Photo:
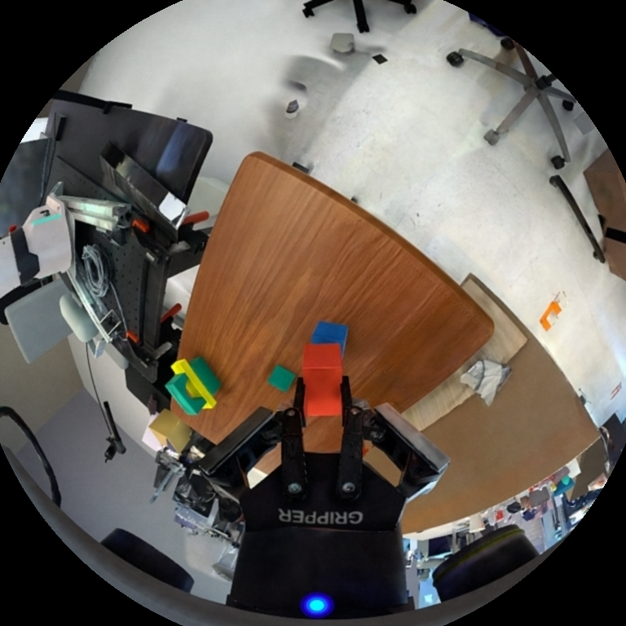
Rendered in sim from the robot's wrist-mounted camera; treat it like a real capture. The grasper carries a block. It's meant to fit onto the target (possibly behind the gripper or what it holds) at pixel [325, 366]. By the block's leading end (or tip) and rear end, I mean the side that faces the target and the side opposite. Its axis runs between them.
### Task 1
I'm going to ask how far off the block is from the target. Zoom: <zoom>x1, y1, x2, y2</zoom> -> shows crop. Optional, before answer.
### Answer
<zoom>260, 310, 380, 430</zoom>
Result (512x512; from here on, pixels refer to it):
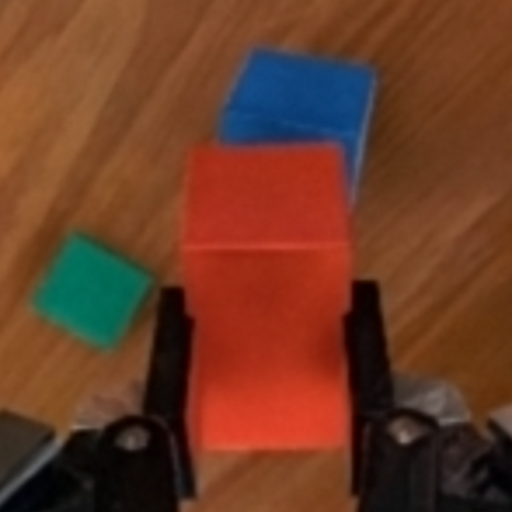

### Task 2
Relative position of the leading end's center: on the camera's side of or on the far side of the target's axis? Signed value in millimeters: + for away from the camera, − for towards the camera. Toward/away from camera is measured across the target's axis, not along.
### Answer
-1.6

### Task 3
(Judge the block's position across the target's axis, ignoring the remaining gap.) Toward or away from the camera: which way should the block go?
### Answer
Away from the camera

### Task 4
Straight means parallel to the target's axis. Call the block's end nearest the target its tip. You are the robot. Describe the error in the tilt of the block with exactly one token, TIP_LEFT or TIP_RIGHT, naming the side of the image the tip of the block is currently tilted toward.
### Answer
TIP_LEFT

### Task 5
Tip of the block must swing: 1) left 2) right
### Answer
2

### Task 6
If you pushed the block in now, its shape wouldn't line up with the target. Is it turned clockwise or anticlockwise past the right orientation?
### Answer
It's turned anticlockwise past it.

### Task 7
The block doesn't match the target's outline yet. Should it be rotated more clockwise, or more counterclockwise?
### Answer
It should be rotated more clockwise.
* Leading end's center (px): (269, 254)
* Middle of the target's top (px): (278, 239)
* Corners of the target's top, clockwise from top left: (218, 111), (360, 135), (329, 348), (208, 324)
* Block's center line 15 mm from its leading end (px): (269, 306)
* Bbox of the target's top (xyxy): [208, 111, 360, 348]
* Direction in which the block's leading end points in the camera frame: [0.03, -0.50, 0.86]
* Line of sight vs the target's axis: 40.4°
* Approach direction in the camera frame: [0.25, -0.43, 0.87]
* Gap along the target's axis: 7.4 mm
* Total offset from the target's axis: 1.7 mm
